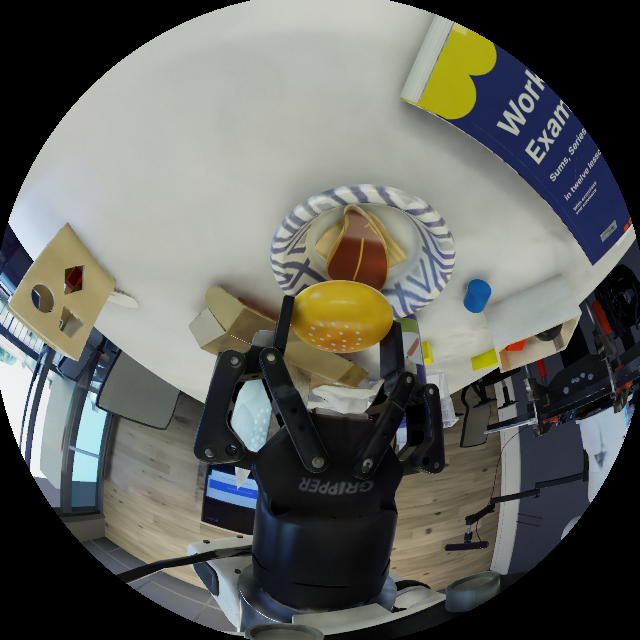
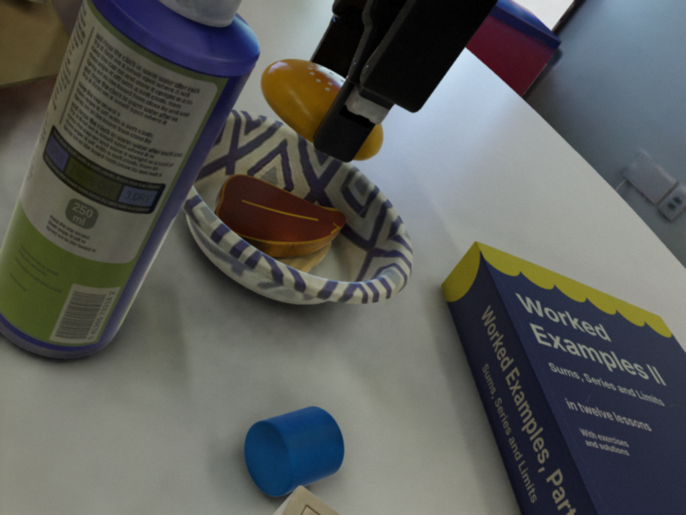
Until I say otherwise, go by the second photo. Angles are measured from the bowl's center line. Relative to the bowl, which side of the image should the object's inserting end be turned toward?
Right

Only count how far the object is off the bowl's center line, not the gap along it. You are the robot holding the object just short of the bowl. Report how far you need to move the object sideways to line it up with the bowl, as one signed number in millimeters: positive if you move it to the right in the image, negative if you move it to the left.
+11 mm

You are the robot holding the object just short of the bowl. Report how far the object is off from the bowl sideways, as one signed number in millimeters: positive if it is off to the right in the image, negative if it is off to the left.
-11 mm

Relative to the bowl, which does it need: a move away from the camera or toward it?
toward

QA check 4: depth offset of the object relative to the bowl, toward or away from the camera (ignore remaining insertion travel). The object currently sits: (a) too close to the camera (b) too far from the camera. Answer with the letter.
b

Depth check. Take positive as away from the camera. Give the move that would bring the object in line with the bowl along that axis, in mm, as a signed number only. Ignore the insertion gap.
-13
